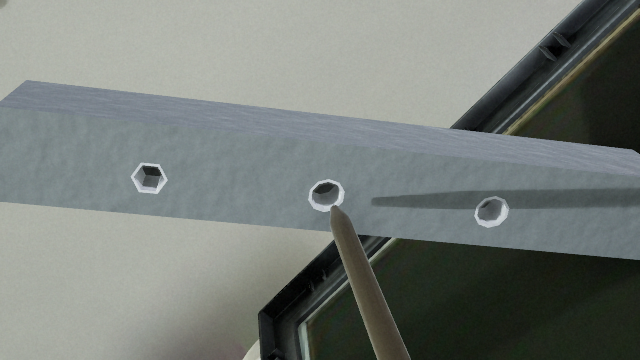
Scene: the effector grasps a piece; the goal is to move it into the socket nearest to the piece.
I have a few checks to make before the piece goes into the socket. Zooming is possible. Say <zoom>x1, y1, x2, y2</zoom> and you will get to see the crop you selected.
<zoom>270, 170, 380, 280</zoom>
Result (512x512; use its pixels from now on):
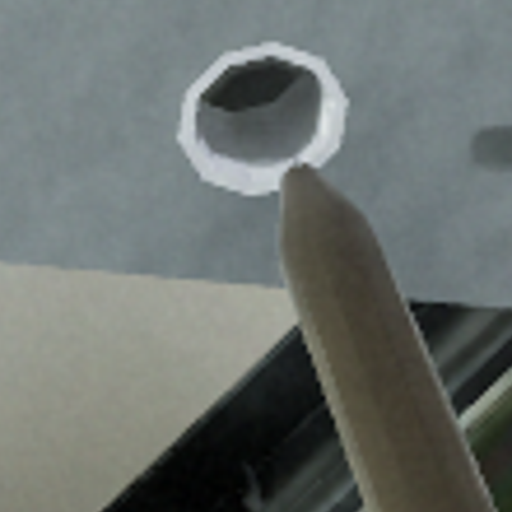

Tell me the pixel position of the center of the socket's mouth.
(263, 119)

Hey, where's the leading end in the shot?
(300, 182)

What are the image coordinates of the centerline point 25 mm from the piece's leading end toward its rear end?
(386, 394)

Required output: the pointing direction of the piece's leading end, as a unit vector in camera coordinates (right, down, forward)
[-0.15, -0.37, 0.92]

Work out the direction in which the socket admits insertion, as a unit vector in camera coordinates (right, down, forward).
[-0.11, -0.34, 0.93]

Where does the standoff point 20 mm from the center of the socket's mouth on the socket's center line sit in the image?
(308, 264)

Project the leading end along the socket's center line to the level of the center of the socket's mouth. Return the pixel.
(290, 150)

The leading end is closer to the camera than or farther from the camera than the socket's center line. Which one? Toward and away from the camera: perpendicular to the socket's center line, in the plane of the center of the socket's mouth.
farther

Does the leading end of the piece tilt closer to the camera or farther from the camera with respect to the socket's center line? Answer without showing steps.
closer

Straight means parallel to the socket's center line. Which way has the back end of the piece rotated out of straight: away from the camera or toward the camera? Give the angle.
Away from the camera, 2°
